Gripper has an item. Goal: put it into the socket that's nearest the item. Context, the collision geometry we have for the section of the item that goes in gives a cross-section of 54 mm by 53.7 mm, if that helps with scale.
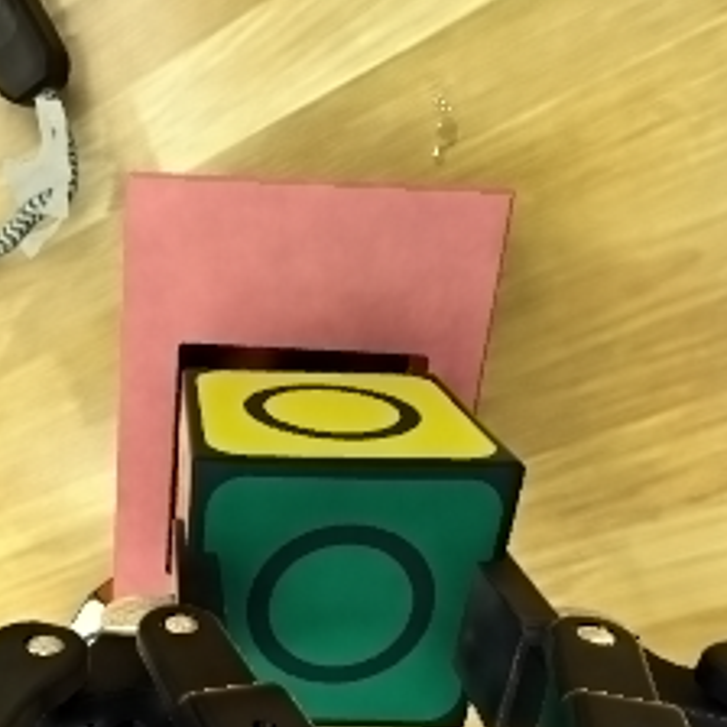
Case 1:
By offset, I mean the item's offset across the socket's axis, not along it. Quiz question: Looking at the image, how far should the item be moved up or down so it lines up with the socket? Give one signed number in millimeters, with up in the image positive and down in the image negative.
+2.3 mm
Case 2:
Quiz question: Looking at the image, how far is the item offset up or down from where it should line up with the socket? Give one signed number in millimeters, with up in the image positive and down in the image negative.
-2.3 mm
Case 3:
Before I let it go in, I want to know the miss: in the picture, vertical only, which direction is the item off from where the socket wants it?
Down
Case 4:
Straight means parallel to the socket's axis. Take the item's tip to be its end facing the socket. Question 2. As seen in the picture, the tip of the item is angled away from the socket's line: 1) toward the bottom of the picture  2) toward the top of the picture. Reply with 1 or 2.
2
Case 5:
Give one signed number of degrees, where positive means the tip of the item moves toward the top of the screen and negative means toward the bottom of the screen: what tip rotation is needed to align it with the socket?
-7
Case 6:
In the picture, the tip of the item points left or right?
left
